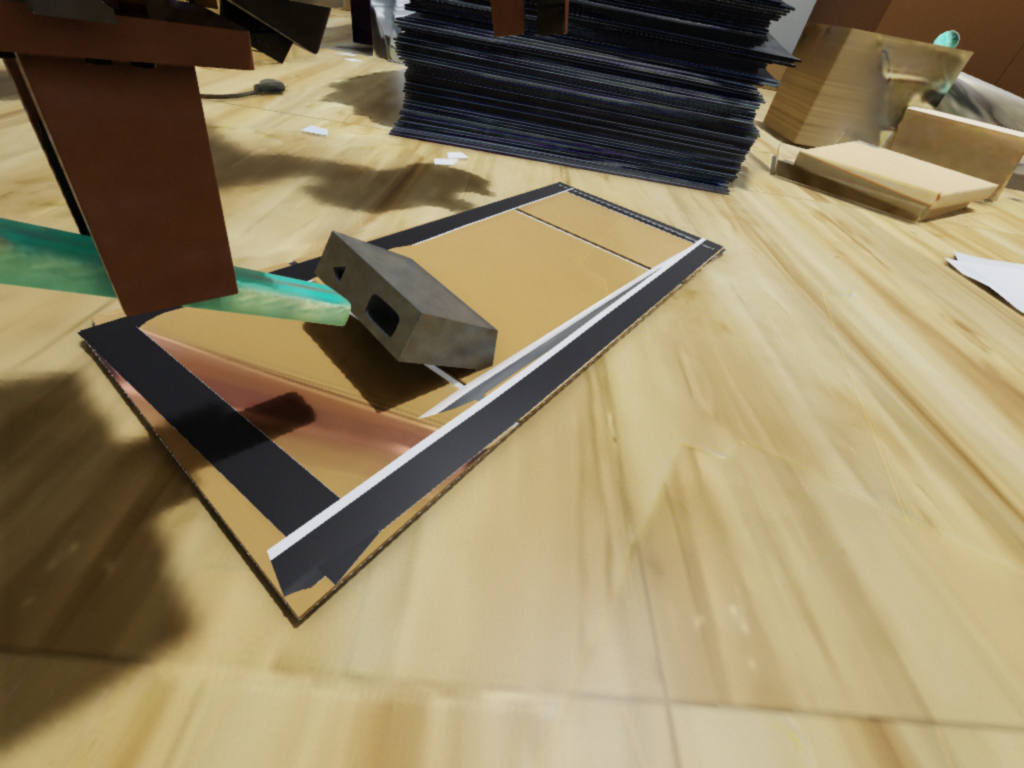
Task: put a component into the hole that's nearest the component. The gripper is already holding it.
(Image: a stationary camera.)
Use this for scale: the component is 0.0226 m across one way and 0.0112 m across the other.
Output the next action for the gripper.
Twist the component 6° clockwise, as seen from its back end. Then push it straight in.
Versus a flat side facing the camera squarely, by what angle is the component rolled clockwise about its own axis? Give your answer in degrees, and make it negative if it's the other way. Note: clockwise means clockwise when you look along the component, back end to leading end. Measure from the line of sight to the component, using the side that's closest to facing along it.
18
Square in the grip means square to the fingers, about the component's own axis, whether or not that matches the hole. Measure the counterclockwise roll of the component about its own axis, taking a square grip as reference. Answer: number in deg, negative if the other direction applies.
5
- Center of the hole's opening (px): [381, 315]
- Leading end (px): [336, 305]
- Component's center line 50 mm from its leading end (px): [197, 282]
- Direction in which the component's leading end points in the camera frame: [0.54, 0.00, 0.84]
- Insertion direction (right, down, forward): [0.56, 0.04, 0.83]
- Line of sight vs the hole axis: 51°
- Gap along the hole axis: 23.4 mm
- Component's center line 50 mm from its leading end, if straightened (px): [196, 277]
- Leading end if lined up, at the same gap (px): [335, 306]
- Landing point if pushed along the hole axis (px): [382, 315]
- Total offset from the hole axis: 0.4 mm
